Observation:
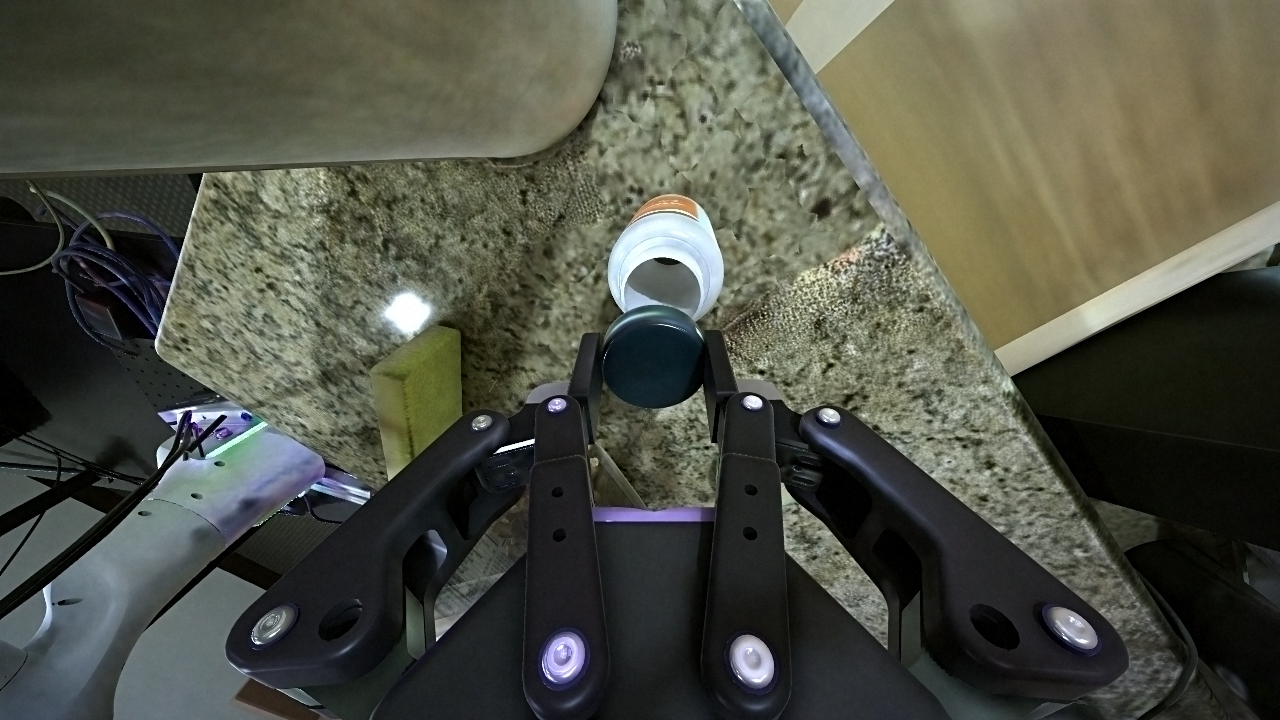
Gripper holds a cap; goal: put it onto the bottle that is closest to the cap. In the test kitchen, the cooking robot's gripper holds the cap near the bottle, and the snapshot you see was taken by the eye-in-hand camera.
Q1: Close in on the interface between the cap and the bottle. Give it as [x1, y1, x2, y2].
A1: [550, 200, 790, 440]
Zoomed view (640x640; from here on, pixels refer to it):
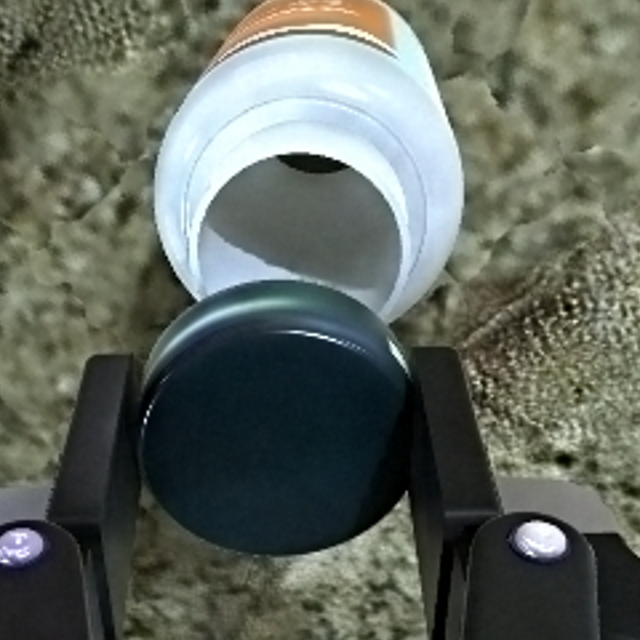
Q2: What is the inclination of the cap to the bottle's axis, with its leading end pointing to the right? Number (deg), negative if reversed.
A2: -7
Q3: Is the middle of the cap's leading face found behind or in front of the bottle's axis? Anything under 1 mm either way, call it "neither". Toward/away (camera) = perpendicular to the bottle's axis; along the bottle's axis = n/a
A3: Behind
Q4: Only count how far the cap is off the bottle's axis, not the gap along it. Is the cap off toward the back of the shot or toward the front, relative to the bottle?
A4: Toward the back
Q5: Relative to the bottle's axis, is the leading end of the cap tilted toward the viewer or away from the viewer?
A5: Toward
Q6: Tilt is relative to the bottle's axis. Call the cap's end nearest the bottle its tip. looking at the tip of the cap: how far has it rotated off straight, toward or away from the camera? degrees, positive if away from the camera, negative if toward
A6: -4°
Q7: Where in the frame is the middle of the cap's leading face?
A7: (276, 400)
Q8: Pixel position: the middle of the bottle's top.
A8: (298, 255)
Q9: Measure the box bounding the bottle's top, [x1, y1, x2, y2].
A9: [188, 143, 411, 356]
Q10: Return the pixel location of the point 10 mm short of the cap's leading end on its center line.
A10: (278, 438)
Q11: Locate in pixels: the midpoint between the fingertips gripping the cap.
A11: (276, 404)
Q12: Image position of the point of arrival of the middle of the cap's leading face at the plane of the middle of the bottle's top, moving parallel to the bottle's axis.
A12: (278, 384)
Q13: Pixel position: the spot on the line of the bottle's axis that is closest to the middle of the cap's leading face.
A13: (296, 268)
